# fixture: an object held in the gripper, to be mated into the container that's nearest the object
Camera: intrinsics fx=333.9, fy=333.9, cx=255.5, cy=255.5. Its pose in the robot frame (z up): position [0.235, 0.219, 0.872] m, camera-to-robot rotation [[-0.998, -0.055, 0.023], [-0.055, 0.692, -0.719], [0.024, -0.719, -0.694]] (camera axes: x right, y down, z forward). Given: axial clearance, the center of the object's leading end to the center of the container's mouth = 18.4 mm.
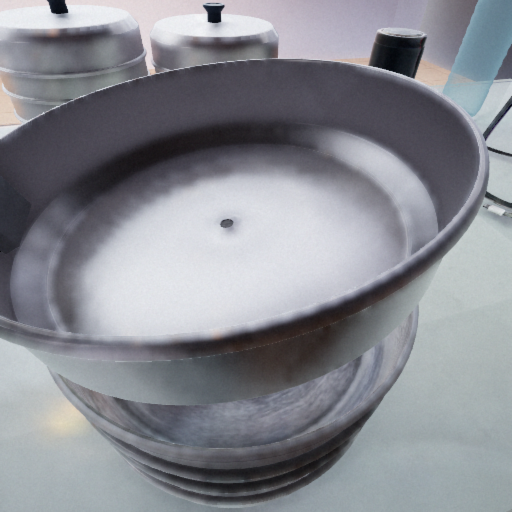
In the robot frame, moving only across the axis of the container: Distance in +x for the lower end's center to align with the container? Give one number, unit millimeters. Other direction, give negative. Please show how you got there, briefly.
Move right ≈ 2.2 mm, along [-0.99, -0.13, 0.00]
Move away from the camera ≈ 0.4 mm, along [0.13, -0.99, 0.00]
x: 2.2 × -0.99 + 0.4 × 0.13 = -2.1 mm
So: -2.1
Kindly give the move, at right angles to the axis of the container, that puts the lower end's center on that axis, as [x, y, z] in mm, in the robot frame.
[-2.1, -0.7, 0.0]
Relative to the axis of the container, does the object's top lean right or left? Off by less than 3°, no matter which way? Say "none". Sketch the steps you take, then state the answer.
Lower end at [227, 226]
30 mm back along its center line: [213, 158]
If it were straight, that would be at [224, 157]
The difference has a component of 10.9 px left
At about 2.97 px/mm, that's 10.9 / 2.97 = 3.7 mm
Its top leans asin(3.7 / 30) = 7° that way, so its lower end points right
So: left
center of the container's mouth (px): [233, 258]
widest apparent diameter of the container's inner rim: 370 px
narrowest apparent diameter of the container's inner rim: 275 px
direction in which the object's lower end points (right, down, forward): [0.10, 0.71, 0.69]
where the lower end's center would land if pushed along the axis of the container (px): [228, 259]
